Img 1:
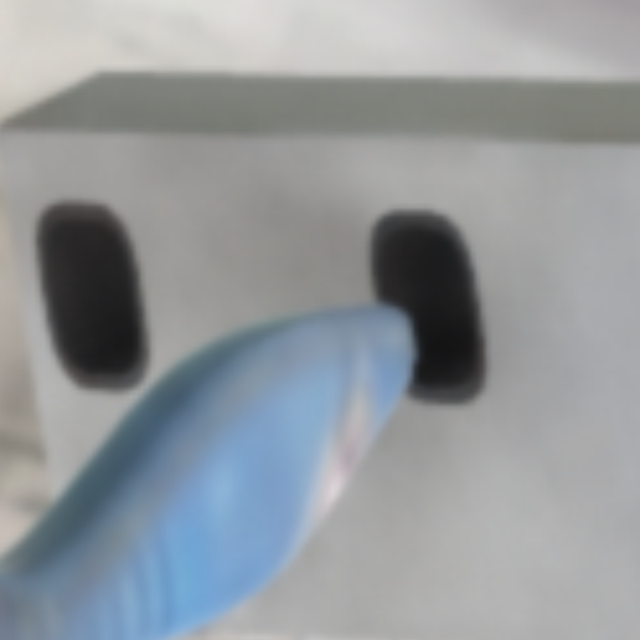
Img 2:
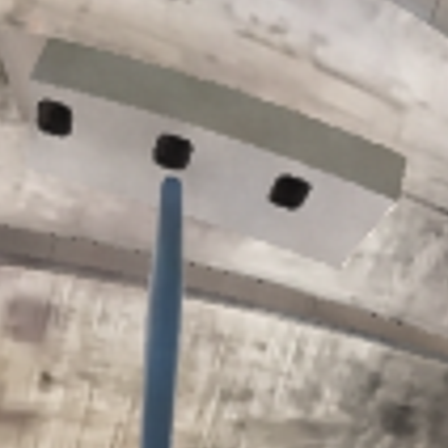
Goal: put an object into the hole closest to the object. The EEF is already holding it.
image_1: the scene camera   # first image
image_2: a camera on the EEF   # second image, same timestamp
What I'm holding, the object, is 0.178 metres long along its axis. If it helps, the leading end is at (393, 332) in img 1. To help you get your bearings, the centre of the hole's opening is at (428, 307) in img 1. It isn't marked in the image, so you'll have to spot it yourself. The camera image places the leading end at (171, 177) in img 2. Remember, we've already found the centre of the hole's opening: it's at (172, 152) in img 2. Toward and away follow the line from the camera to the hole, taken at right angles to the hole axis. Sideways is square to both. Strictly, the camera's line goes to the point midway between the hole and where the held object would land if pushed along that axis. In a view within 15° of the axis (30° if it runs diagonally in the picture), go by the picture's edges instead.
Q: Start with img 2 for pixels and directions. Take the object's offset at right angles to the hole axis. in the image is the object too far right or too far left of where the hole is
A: too far right
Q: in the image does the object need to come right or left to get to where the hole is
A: left
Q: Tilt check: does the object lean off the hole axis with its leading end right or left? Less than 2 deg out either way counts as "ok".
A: Left
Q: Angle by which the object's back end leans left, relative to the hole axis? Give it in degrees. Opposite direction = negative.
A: -12.2
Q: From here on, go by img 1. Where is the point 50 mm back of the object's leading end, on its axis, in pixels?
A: (173, 514)
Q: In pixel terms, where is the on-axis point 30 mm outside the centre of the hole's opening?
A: (231, 420)
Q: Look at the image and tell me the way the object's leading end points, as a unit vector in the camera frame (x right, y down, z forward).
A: [0.30, -0.28, 0.91]
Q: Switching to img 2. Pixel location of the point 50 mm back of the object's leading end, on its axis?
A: (161, 344)
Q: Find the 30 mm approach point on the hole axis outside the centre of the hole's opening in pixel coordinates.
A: (142, 240)
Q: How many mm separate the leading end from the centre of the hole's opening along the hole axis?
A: 8 mm
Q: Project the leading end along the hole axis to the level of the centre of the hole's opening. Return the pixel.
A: (179, 153)
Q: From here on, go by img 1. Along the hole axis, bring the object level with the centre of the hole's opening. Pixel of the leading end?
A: (446, 302)
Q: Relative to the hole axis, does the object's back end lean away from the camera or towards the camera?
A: Towards
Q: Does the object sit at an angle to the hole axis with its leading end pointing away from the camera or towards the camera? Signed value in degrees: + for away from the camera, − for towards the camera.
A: 11.5
